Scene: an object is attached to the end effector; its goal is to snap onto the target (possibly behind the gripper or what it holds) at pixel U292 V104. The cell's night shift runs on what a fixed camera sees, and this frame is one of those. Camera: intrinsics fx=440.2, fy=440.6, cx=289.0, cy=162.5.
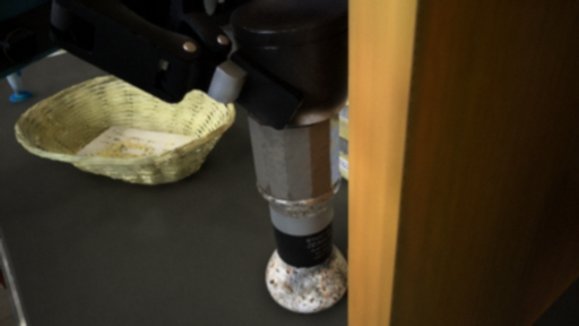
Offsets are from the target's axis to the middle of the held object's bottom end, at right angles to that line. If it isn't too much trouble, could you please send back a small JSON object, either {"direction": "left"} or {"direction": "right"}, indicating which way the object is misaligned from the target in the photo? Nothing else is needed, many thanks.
{"direction": "right"}
